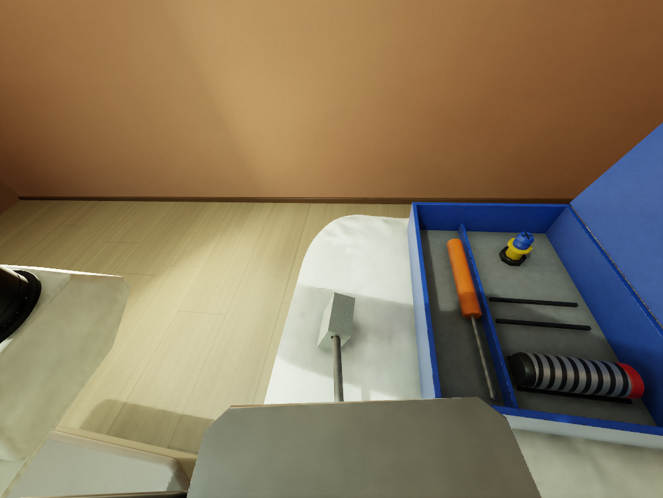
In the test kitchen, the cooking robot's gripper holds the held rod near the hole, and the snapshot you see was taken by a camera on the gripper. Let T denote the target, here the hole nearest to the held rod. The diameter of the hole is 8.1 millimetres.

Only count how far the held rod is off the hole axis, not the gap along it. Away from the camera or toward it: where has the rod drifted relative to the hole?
Toward it
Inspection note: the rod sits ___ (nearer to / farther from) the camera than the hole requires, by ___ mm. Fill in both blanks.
Nearer to, 5.6 mm
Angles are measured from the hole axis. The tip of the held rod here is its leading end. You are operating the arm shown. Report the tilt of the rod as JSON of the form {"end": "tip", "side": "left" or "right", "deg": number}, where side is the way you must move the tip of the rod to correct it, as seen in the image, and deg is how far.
{"end": "tip", "side": "right", "deg": 11.0}
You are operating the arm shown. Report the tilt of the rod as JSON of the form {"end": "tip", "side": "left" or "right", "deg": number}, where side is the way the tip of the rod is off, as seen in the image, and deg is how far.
{"end": "tip", "side": "left", "deg": 11.0}
